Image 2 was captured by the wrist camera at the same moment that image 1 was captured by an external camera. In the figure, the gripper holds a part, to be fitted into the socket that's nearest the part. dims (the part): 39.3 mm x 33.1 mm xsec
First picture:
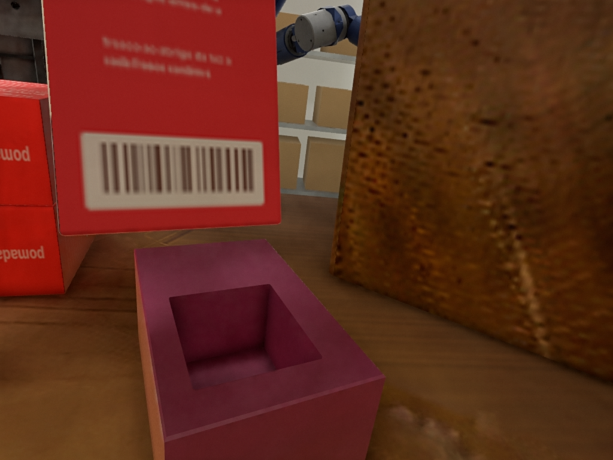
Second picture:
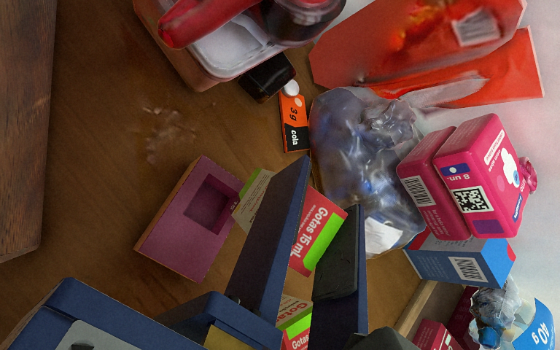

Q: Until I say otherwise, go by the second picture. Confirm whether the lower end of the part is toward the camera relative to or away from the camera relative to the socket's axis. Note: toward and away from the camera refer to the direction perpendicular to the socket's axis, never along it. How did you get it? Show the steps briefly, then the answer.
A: The second picture: leading end at [259, 200], socket at [213, 203]
The first picture: leading end at [167, 223], socket at [239, 325]
Let g be the gap along the axis, d the offset away from the second picture's camera, and s the offset downward in the second picture
s ≈ 6.4 mm
In the second picture it looks 33.8 mm out along the axis: 0.32 g + 0.95 d - 0.04 s = 33.8
In the first picture it looks 19.4 mm out along the axis: 0.81 g - 0.54 d + 0.25 s = 19.4
Solving: g = 37.5 mm, d = 23.2 mm
Final answer: away
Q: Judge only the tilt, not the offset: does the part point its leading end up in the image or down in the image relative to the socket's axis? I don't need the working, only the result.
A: up
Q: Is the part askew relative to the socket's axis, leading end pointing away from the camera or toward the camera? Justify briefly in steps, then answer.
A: Leading end at [259, 200]
50 mm back along its center line: [280, 214]
If it were straight, that would be at [294, 192]
The difference has a component of 16.3 px toward the camera
At about 1.38 px/mm, that's 16.3 / 1.38 = 11.8 mm
Its back end leans asin(11.8 / 50) = 14° that way, so its leading end points away from the camera
Final answer: away
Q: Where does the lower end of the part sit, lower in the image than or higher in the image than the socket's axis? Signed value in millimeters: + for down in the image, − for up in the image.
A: 6.4
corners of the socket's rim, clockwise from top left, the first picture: [168, 297], [269, 283], [323, 358], [193, 390]
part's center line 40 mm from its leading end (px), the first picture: [156, 16]
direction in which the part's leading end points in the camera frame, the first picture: [0.02, 1.00, 0.08]
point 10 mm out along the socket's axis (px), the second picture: [217, 202]
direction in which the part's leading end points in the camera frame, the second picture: [-0.32, -0.10, 0.94]
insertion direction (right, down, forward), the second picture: [-0.49, 0.17, 0.85]
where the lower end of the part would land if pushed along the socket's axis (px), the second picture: [240, 204]
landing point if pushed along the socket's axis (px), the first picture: [169, 371]
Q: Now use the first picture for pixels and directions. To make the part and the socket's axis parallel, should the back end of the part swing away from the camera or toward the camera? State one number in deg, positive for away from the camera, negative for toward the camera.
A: -18
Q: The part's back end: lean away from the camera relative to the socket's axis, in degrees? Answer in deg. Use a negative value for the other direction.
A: 18
